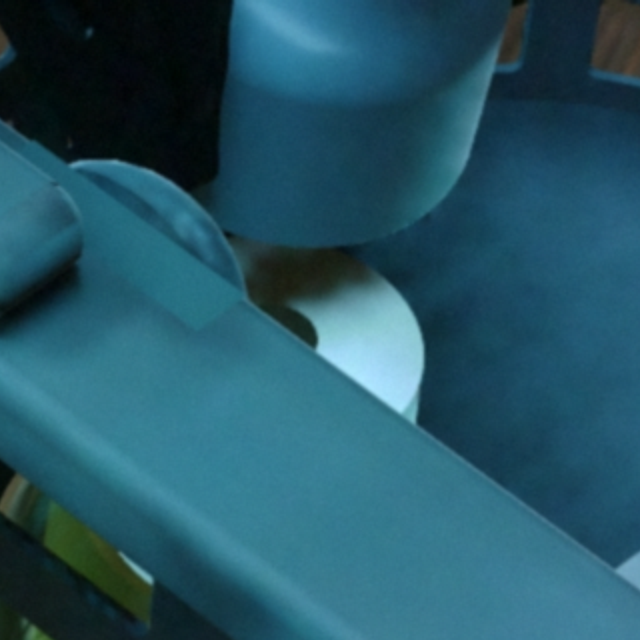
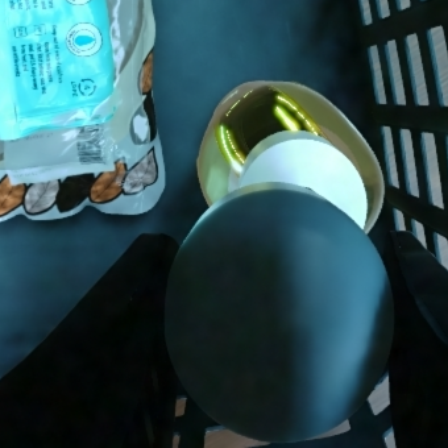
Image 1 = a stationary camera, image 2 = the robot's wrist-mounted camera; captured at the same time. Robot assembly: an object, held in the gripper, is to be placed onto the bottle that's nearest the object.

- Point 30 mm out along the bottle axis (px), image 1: (310, 102)
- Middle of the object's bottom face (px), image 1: (287, 99)
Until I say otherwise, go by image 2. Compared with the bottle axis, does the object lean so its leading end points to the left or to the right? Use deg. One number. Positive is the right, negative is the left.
0
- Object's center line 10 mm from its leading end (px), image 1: (307, 27)
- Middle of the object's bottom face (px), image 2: (273, 281)
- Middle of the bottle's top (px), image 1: (275, 336)
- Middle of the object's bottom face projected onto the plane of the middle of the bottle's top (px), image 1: (266, 246)
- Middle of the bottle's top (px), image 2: (302, 205)
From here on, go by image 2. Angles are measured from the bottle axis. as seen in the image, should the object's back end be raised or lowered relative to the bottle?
it should be lowered.
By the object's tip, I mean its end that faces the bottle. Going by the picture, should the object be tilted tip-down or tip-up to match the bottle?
tip-up
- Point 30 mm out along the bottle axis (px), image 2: (316, 243)
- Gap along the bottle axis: 19 mm
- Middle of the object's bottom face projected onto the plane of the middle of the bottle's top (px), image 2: (271, 250)
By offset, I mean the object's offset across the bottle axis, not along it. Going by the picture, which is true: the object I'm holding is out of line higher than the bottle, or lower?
lower
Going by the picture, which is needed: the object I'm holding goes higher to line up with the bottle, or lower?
higher
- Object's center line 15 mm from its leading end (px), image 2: (277, 301)
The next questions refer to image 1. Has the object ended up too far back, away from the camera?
Yes
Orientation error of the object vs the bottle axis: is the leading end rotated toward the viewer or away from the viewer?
Away
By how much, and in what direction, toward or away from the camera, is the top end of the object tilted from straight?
5° toward the camera
